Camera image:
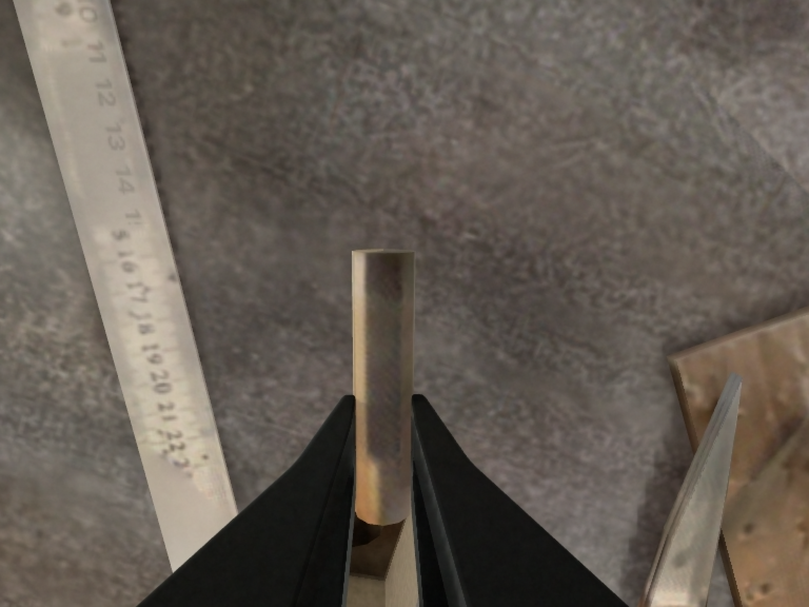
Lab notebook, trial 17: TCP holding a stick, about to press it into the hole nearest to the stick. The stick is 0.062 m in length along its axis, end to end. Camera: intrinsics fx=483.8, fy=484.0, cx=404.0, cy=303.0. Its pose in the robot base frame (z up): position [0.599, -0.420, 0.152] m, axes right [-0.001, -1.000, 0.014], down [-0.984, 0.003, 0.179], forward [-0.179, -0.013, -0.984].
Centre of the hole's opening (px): x=350, y=525
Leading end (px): x=383, y=508
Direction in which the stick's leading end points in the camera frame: [0.00, 0.98, 0.18]
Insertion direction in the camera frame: [0.00, 0.98, 0.18]
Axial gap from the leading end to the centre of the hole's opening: 5.0 mm
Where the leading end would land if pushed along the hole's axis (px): x=383, y=526
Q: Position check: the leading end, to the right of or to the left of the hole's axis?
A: Right
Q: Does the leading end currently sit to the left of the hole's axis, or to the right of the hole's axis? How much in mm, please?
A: Right, 8.1 mm
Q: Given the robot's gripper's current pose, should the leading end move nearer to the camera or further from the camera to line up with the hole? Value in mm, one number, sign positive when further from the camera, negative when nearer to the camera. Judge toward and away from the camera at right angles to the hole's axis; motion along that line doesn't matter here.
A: 1.1
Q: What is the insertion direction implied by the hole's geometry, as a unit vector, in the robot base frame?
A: [-1.00, 0.00, 0.00]
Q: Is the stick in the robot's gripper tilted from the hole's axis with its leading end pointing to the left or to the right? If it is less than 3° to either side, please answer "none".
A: none
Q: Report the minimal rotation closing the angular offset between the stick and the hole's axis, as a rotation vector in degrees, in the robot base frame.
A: [0, 0, 0]
